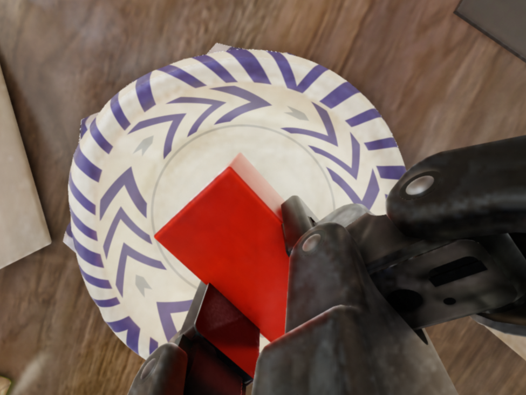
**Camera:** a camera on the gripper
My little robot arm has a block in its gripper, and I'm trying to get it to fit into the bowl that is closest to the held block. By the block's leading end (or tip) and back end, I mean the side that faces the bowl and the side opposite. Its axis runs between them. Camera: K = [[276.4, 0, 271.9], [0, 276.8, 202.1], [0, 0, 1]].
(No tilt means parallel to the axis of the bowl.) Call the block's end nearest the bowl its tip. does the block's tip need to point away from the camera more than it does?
yes
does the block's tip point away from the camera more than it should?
no
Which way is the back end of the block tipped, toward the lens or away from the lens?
Away from the lens
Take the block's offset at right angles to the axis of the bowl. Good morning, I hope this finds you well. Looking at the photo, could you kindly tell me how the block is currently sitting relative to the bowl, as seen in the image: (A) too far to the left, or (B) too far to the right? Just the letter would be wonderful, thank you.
B
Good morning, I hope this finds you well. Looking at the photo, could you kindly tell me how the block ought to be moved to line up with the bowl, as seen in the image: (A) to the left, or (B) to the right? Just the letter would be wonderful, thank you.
A
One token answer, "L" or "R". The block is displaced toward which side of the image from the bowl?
R
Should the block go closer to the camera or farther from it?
Farther
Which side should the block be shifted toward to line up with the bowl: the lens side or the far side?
the far side
